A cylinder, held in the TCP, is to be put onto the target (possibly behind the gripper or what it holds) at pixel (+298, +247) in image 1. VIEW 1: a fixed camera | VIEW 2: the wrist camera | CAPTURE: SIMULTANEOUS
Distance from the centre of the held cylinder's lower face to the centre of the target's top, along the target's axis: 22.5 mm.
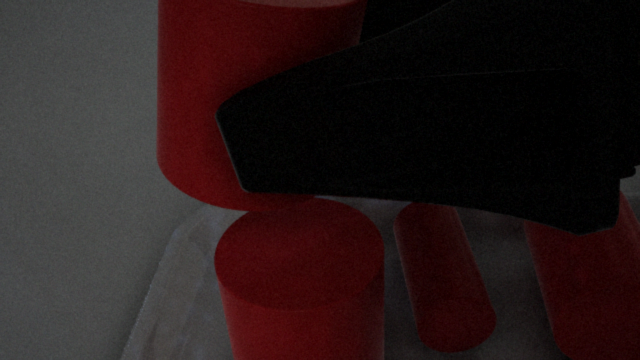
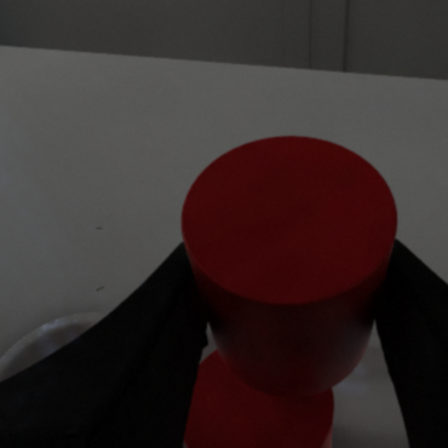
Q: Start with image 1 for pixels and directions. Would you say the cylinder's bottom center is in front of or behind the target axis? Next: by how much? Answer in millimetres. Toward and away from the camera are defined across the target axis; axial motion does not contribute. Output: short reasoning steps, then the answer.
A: Image 1: bottom at (246, 157), target at (298, 247)
Image 2: bottom at (292, 316), target at (257, 399)
Let g be the gap along the axis, d the offset away from image 1's camera, and s the offset to the right in image 1
s ≈ -10.6 mm
In image 1 it looks 24.3 mm out along the axis: 0.75 g + 0.66 d + 0.03 s = 24.3
In image 2 it looks 12.2 mm across the axis (right is positive): 1.0 d - 0.05 s = 12.2
Solving: g = 22.6 mm, d = 11.7 mm
=> 11.7 mm behind
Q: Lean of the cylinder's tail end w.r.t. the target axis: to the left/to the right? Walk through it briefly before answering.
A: Bottom at (246, 157)
30 mm back along its center line: (257, 50)
If it were straight, that would be at (230, 49)
The difference has a component of 27.3 px to the right
At about 4.36 px/mm, that's 27.3 / 4.36 = 6.3 mm
Its tail end leans asin(6.3 / 30) = 12° that way, so its bottom points to the left
=> Right
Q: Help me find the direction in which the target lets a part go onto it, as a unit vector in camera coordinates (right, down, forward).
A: [0.06, 0.81, 0.58]
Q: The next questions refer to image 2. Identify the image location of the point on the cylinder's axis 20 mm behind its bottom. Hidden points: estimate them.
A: (291, 279)
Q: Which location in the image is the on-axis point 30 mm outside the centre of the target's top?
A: (250, 334)
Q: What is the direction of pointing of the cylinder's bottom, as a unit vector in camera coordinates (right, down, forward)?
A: [0.01, 0.67, 0.74]
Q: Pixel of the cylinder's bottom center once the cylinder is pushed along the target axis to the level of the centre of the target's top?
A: (293, 363)
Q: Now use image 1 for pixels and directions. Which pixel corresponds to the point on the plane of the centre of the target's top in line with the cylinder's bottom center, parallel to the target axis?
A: (256, 225)
